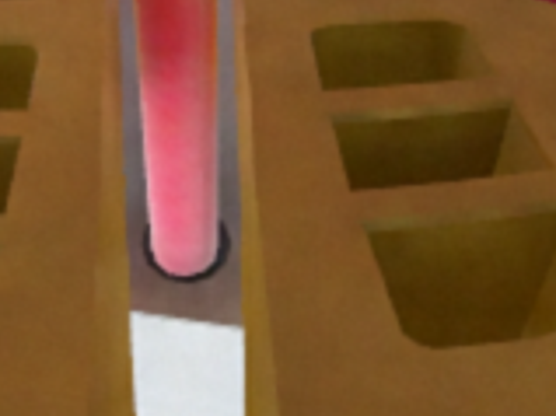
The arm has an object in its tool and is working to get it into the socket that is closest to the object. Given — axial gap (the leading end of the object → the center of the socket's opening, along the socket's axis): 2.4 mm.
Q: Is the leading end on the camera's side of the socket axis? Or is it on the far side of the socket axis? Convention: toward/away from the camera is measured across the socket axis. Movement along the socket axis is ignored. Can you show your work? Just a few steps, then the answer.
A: Leading end at [184, 249], socket at [186, 243]
Gap along the axis ≈ 2.4 mm
Pushed straight in, it lands at [185, 261]
Its miss has a component of 17.6 px towards the camera
Scale that way ≈ 7.35 px/mm
Offset = 17.6 / 7.35 = 2.4 mm
=> Camera's side

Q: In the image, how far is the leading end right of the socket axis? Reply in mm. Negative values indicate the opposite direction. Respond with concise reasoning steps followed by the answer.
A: Leading end at [184, 249], socket at [186, 243]
Gap along the axis ≈ 2.4 mm
Pushed straight in, it lands at [185, 261]
Its miss has a component of 1.6 px left
Scale that way ≈ 9.23 px/mm
Offset = 1.6 / 9.23 = 0.2 mm
=> -0.2

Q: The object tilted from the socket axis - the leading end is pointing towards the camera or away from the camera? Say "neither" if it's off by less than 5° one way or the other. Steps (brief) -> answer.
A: If it were straight, the object would be seen about 34° from end-on
It's seen about 32° from end-on
Its rear end leans 34 - 32 = 2° towards the camera, so its leading end points away from the camera
=> neither
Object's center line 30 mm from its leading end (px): [178, 69]
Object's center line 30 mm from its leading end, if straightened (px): [179, 64]
